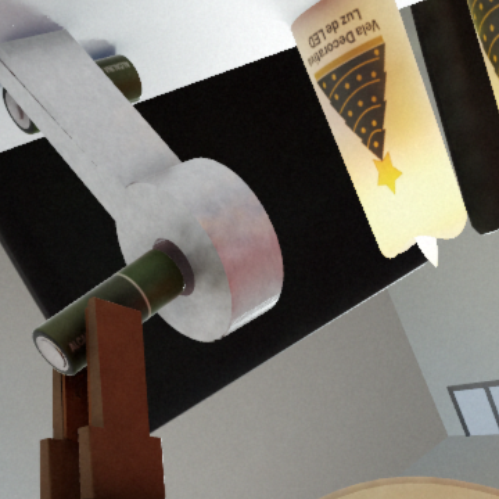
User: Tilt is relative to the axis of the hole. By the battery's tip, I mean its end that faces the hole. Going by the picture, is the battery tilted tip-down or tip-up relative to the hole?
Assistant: tip-up
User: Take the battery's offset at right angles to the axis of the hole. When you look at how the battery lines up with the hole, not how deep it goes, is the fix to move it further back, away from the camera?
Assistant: Yes
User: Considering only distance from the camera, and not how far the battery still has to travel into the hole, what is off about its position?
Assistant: It is too close to the camera
